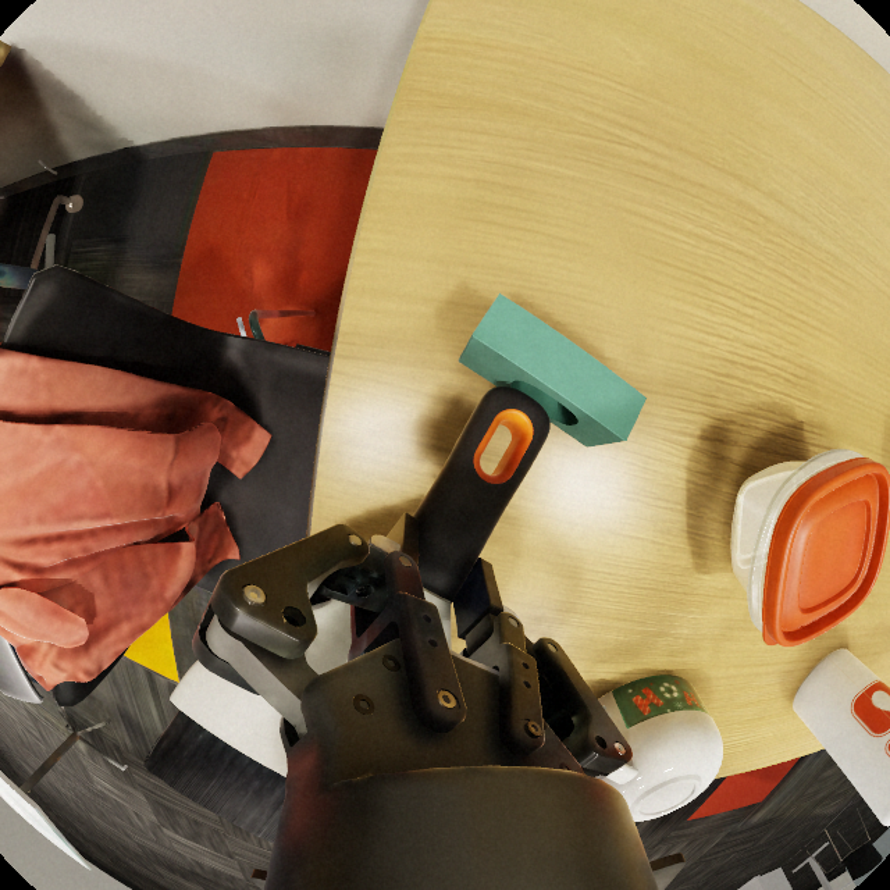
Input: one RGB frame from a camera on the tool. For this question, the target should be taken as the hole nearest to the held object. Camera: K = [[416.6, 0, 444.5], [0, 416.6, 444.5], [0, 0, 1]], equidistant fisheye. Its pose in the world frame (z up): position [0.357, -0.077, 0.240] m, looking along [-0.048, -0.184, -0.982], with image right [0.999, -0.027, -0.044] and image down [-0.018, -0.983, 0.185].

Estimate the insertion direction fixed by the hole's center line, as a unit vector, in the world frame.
[0.53, 0.79, -0.30]
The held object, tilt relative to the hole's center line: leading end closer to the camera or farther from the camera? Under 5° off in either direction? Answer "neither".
neither
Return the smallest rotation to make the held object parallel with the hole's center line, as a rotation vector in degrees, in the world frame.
[0, 0, 0]
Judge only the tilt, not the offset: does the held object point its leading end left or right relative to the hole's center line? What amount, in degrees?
0.1° right
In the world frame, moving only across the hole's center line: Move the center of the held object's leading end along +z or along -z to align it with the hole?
+z
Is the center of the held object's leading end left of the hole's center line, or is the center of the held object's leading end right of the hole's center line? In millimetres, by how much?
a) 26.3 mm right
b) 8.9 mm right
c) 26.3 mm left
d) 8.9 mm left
d
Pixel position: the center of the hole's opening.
(544, 403)
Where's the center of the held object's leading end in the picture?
(526, 398)
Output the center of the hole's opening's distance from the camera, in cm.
20.5 cm
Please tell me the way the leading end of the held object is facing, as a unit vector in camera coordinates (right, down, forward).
[0.53, -0.84, 0.13]
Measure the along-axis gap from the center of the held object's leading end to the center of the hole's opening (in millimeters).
1.8
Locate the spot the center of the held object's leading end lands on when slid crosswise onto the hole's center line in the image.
(542, 406)
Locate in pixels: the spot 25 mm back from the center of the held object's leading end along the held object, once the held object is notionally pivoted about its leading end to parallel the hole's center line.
(501, 441)
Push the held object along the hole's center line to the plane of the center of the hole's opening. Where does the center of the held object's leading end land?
(528, 395)
